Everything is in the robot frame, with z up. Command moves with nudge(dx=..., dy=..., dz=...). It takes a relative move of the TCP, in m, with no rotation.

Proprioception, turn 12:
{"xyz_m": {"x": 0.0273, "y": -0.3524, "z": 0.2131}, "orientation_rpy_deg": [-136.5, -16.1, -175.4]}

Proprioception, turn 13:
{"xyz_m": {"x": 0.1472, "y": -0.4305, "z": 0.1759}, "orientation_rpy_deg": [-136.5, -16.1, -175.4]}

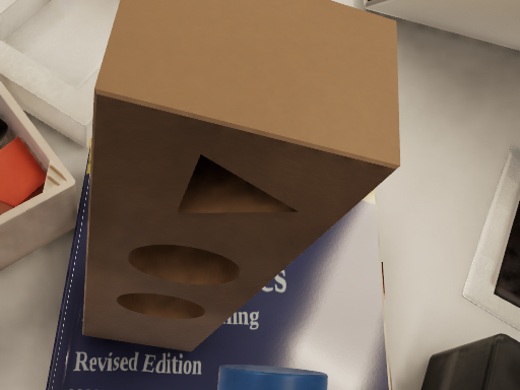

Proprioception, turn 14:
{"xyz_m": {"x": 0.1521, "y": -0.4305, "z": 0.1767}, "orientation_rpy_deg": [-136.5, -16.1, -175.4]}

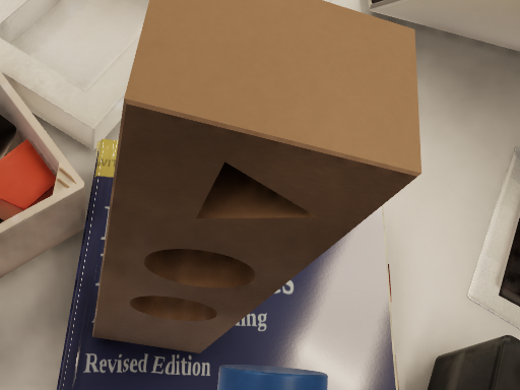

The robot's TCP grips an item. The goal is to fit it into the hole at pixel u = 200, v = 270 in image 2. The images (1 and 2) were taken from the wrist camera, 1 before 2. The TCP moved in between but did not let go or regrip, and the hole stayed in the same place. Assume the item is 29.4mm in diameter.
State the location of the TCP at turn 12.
{"x": 0.0273, "y": -0.3524, "z": 0.2131}
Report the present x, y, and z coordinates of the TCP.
{"x": 0.1521, "y": -0.4305, "z": 0.1767}
